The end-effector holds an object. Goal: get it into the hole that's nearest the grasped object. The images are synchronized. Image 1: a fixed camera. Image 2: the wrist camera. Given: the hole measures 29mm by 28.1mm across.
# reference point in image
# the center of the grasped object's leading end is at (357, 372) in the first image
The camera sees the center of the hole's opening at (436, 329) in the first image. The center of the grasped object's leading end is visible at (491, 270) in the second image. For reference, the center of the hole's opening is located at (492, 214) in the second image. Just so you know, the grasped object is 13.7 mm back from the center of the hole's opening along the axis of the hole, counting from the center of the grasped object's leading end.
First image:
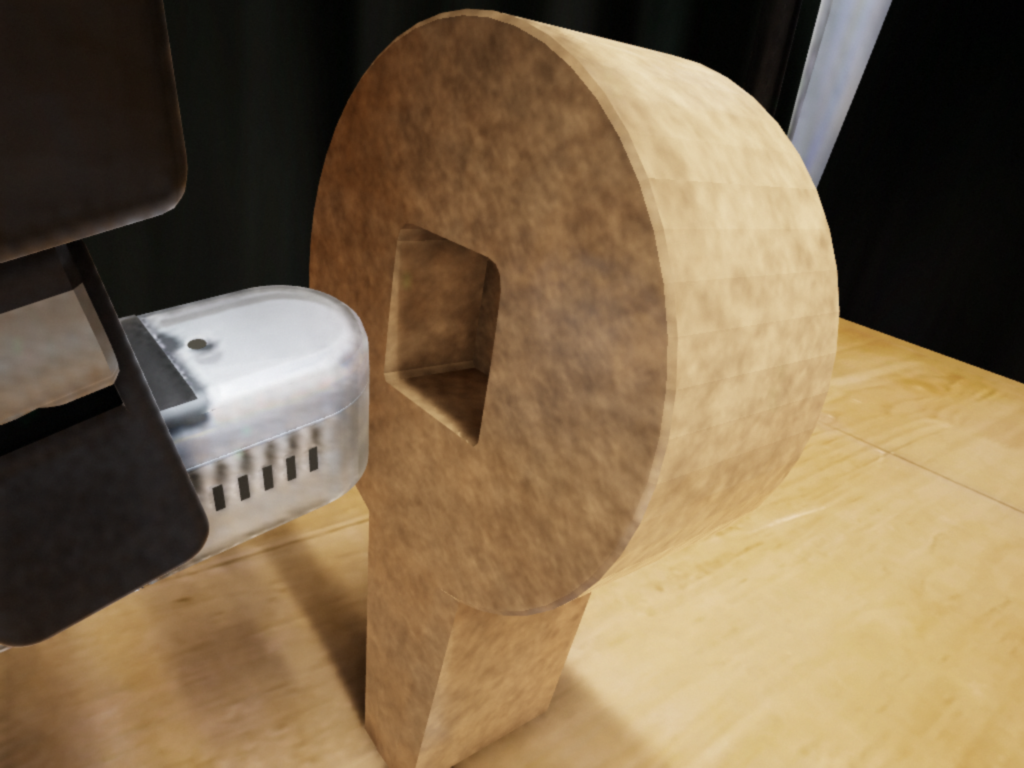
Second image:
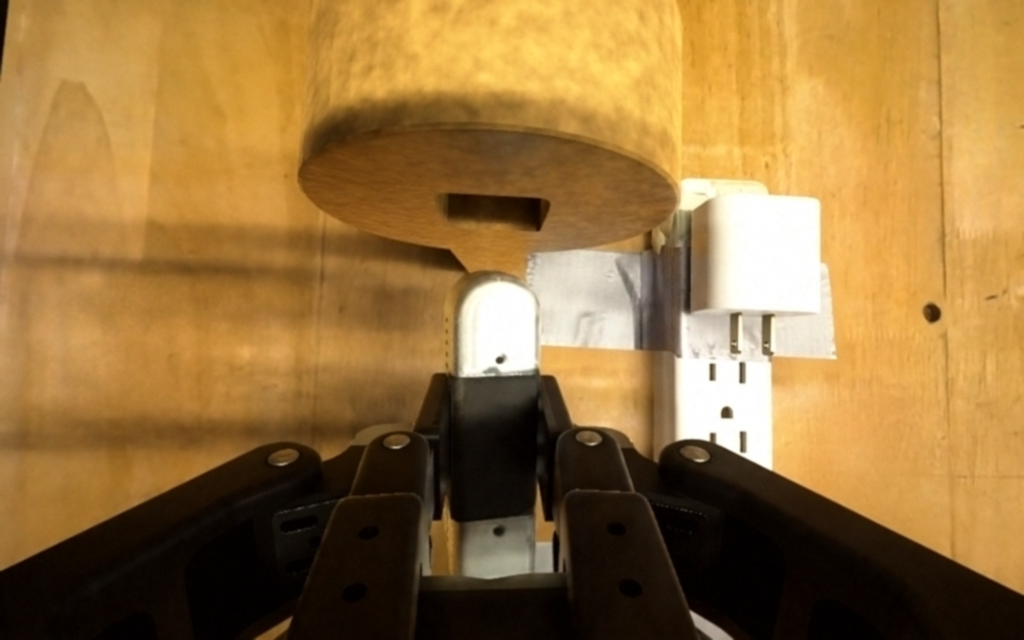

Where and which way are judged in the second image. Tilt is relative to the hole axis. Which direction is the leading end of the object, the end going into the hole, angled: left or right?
left
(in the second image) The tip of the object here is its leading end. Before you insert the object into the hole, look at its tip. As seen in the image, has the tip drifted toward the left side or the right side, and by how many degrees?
The left side, 2 degrees
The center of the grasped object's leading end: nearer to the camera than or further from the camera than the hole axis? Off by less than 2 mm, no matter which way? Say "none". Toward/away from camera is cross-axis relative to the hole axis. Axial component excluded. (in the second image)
Further
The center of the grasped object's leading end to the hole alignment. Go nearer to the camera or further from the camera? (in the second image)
Nearer
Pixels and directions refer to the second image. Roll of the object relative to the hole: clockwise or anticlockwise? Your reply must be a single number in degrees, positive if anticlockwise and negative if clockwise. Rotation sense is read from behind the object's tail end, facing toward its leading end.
-10
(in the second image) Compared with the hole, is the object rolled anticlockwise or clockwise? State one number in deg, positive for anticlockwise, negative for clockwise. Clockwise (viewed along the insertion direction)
-10
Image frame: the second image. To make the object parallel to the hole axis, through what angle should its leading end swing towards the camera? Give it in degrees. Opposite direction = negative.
-11
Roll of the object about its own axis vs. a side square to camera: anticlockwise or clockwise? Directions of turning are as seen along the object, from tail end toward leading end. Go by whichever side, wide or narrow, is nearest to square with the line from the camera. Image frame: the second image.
Clockwise
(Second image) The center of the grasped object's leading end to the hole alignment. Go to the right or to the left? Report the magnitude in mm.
Left, 0.2 mm
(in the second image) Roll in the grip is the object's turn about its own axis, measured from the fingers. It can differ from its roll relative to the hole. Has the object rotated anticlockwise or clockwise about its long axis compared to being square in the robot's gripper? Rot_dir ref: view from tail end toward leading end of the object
Clockwise
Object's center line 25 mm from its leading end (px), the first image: (186, 431)
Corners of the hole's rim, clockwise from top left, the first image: (398, 217), (506, 265), (477, 449), (383, 379)
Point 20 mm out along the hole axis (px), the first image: (319, 342)
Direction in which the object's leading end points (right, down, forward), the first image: [0.75, -0.31, 0.58]
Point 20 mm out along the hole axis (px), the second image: (489, 291)
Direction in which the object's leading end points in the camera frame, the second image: [0.01, -0.99, -0.11]
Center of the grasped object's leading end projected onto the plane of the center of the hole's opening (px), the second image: (493, 220)
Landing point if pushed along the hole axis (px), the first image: (433, 361)
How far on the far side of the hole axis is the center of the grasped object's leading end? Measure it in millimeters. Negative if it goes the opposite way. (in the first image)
2.0
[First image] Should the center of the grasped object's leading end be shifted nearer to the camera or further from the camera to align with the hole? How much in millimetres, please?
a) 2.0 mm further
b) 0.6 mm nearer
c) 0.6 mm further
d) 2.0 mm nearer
d
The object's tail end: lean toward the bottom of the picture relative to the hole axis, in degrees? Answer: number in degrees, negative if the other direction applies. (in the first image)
10
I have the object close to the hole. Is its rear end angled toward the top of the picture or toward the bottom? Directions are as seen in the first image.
Bottom
